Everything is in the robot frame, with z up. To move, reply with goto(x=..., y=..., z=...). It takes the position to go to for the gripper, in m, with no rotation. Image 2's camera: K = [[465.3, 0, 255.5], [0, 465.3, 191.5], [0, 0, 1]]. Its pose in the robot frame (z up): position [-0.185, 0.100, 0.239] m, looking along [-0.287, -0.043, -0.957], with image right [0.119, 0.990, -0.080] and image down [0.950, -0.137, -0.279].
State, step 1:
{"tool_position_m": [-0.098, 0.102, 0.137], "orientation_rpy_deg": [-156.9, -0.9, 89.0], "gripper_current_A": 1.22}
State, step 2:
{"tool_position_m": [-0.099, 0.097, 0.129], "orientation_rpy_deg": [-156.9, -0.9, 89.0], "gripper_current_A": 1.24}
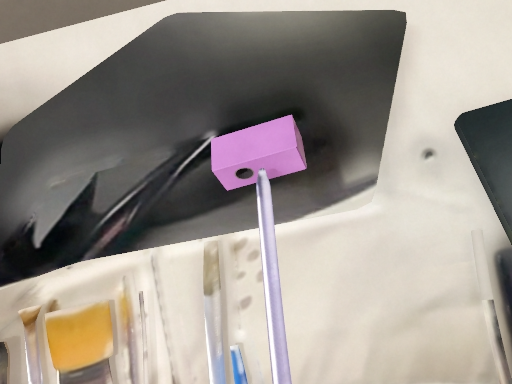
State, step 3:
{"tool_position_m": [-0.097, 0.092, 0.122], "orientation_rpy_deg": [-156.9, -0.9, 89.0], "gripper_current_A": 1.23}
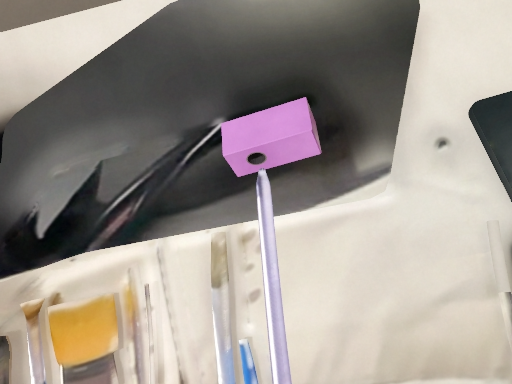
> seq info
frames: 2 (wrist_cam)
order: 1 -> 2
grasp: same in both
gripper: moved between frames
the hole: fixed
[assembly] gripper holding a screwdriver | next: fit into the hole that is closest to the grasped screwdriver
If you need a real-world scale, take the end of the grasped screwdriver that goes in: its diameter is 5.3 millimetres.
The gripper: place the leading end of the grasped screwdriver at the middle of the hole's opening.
goto(x=-0.101, y=0.091, z=0.123)
